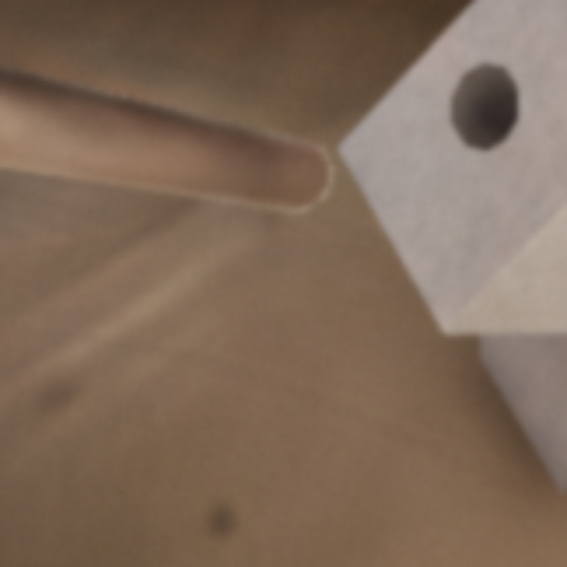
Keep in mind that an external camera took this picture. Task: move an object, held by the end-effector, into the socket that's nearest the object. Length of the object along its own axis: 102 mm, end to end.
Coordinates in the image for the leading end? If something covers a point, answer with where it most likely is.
(322, 179)
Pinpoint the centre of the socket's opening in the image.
(484, 106)
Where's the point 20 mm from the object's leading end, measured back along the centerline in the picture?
(64, 137)
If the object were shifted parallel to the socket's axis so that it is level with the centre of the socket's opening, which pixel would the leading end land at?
(462, 199)
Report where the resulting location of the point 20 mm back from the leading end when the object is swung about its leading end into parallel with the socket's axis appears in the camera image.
(68, 143)
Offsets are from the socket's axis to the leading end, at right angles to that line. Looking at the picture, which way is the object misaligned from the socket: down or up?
Down
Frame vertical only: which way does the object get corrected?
Toward the top
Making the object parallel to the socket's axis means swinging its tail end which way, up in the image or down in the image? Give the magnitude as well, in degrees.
down, 1 degree
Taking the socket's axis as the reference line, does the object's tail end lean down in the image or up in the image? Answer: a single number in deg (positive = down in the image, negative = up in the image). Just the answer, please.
-1
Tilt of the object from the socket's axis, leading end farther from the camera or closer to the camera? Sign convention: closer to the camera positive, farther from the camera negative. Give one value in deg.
1
